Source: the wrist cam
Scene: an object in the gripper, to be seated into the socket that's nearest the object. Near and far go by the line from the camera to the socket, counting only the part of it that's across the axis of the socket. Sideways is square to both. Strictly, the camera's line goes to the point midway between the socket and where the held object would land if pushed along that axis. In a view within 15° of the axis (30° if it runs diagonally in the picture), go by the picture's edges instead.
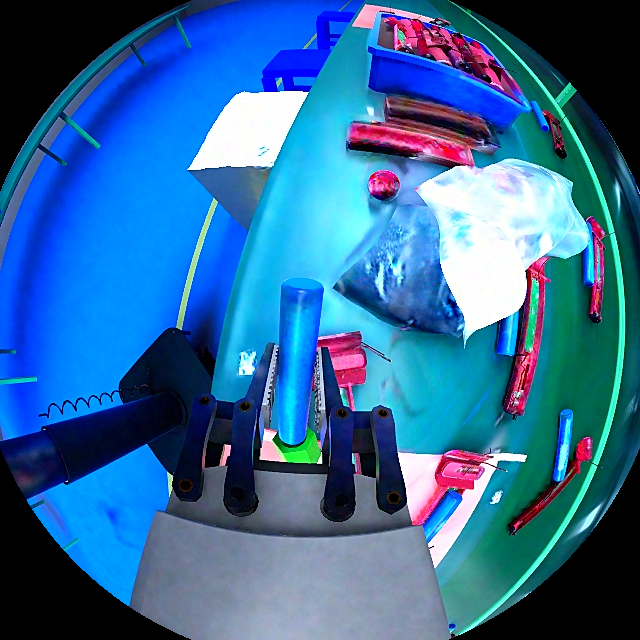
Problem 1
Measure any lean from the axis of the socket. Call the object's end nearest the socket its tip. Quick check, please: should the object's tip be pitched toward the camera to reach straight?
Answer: Yes
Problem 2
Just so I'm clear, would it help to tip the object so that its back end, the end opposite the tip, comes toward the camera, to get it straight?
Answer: No
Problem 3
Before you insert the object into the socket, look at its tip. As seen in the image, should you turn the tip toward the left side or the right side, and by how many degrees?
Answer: The right side, 13 degrees
